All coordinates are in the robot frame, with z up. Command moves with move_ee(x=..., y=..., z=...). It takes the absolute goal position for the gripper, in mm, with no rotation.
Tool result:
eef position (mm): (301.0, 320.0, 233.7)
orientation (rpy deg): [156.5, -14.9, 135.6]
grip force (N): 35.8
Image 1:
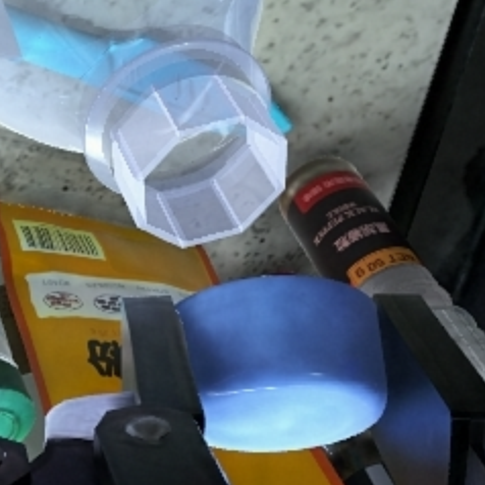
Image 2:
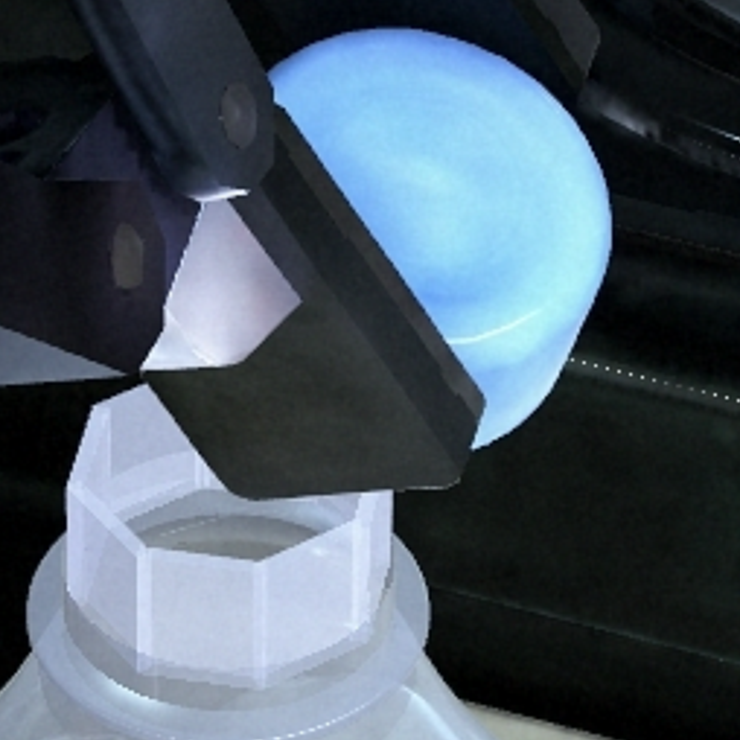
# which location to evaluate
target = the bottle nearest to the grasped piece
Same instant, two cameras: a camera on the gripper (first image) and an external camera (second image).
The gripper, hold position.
move_ee(x=301.0, y=320.0, z=233.7)
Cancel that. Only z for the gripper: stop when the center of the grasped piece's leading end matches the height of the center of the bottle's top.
move_ee(x=301.0, y=320.0, z=214.1)
